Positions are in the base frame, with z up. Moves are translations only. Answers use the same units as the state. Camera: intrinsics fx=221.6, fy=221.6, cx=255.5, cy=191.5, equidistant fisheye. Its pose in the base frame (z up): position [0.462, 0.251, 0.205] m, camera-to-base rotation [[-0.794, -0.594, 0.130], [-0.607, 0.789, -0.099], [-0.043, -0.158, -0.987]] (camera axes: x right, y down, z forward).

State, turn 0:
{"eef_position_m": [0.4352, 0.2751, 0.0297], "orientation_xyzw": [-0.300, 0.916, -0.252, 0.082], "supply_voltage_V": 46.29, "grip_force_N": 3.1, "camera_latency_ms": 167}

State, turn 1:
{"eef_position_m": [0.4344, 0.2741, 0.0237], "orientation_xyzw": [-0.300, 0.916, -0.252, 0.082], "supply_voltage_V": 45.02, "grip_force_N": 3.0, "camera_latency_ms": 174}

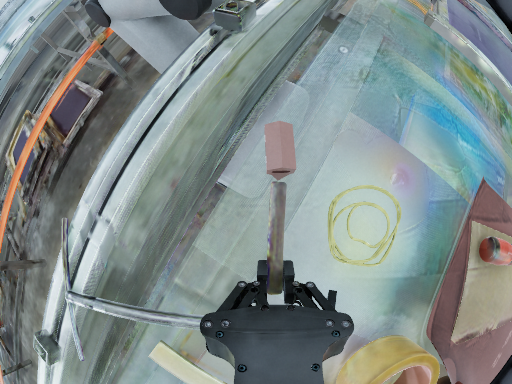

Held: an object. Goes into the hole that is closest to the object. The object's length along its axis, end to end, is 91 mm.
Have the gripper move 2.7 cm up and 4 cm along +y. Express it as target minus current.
[0.0000, 0.0400, 0.0270]
